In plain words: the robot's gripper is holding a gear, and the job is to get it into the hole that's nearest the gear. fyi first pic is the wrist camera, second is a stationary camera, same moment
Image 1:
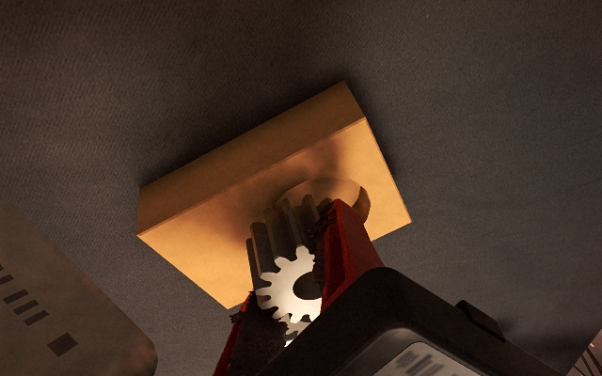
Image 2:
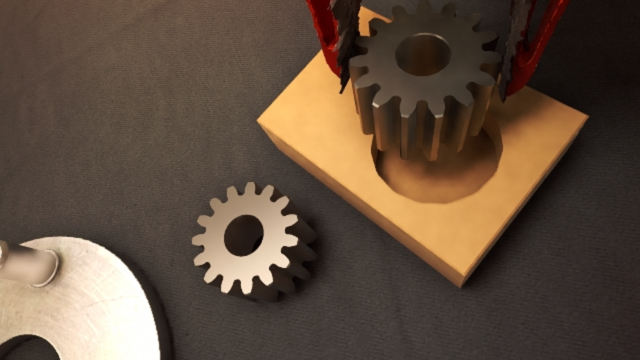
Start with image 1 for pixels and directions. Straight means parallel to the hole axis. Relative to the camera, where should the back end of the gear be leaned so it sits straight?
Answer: Away from the camera
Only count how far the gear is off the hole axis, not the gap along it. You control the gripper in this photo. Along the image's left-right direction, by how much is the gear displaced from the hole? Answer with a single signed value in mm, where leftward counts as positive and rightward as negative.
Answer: +10.4 mm
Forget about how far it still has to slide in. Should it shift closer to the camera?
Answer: No
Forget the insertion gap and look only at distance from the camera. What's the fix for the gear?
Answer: Move it away from the camera.
